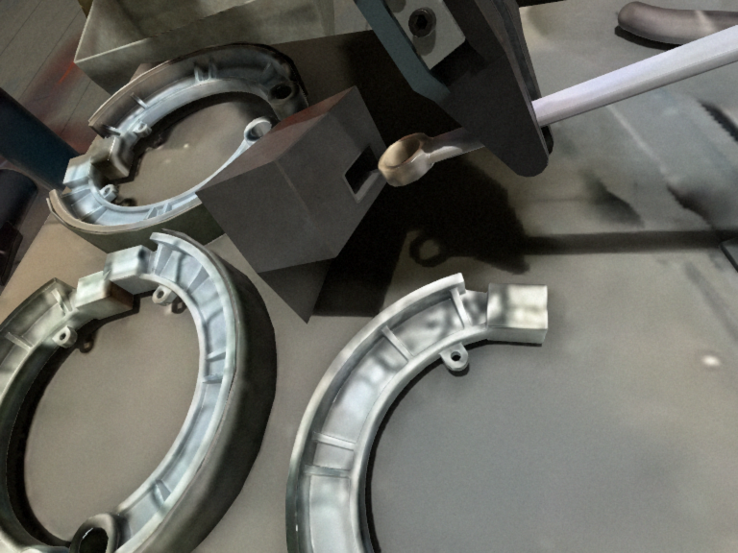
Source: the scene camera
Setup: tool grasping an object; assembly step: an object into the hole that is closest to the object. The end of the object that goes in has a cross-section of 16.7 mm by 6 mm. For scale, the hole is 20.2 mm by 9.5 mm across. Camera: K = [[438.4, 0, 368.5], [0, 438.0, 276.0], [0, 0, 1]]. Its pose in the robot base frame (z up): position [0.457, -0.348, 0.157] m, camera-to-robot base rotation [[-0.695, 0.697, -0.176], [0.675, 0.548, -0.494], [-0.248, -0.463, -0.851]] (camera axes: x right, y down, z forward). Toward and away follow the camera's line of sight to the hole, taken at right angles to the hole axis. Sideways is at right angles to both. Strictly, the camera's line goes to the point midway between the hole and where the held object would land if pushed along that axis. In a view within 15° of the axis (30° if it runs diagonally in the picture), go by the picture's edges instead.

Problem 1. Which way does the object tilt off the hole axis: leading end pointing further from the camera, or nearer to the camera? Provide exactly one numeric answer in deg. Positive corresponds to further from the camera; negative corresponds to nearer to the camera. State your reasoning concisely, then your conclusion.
Leading end at [383, 167]
50 mm back along its center line: [558, 105]
If it were straight, that would be at [560, 110]
The difference has a component of 0.4 px nearer to the camera
At about 0.69 px/mm, that's 0.4 / 0.69 = 0.6 mm
Its tail end leans asin(0.6 / 50) = 1° that way, so its leading end points further from the camera
Answer: 1

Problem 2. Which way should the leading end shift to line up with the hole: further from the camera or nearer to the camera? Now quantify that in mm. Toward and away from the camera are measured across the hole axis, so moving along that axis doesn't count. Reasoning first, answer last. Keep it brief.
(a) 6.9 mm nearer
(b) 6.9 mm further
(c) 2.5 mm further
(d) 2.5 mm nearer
Leading end at [383, 167], hole at [364, 172]
Gap along the axis ≈ 8.7 mm
Pushed straight in, it lands at [360, 174]
Its miss has a component of 4.3 px nearer to the camera
Scale that way ≈ 1.71 px/mm
Offset = 4.3 / 1.71 = 2.5 mm
Answer: c

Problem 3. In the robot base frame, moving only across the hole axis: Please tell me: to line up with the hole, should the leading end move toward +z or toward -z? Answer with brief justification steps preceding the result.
Move toward the bottom of the picture ≈ -0.5 mm, along [0.40, 0.60, -0.69]
Move further from the camera ≈ 2.5 mm, along [-0.73, -0.25, -0.63]
z: -0.5 × -0.69 + 2.5 × -0.63 = -1.2 mm
Answer: -z

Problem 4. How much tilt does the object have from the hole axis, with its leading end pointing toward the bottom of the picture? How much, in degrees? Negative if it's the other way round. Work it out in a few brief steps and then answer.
Leading end at [383, 167]
50 mm back along its center line: [558, 105]
If it were straight, that would be at [560, 110]
The difference has a component of 5.3 px toward the top of the picture
At about 4.4 px/mm, that's 5.3 / 4.4 = 1.2 mm
Its tail end leans asin(1.2 / 50) = 1° that way, so its leading end points toward the bottom of the picture
Answer: 1

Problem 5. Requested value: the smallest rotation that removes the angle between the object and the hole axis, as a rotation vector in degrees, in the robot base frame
[-1, -1, 0]

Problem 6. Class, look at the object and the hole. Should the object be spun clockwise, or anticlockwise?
clockwise

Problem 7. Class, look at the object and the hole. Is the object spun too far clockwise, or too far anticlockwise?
anticlockwise

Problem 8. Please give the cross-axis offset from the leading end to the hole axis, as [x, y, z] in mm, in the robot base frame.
[-2.0, -0.9, -1.2]

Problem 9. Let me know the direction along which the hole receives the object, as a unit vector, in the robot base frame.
[0.55, -0.76, -0.34]

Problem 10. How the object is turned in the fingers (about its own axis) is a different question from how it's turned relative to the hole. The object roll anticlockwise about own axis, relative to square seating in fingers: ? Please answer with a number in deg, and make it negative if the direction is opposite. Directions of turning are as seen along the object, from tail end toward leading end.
17

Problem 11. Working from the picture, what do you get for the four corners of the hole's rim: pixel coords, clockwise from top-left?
[368, 144], [381, 169], [358, 201], [343, 174]

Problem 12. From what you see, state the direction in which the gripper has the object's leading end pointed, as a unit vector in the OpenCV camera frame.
[-0.80, 0.14, 0.58]

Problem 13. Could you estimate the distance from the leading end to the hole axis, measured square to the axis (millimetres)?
2.5
